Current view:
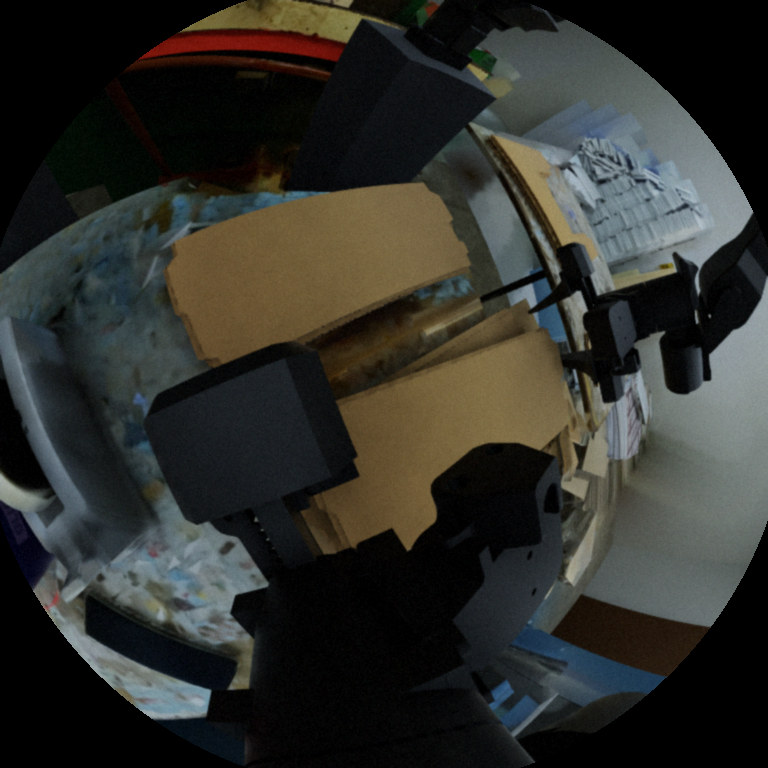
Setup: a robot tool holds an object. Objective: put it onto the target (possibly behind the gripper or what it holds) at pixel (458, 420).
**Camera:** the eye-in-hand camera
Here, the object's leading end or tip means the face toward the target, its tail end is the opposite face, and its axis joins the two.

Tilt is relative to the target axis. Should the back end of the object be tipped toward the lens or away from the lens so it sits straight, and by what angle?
Away from the lens, 2°

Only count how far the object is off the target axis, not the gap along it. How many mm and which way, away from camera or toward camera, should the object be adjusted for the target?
10.1 mm toward the camera.

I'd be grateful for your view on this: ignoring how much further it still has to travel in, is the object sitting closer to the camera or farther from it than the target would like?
farther

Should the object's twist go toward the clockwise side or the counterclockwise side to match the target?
counterclockwise

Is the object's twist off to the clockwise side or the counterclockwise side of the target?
clockwise

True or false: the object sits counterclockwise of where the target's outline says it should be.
False.
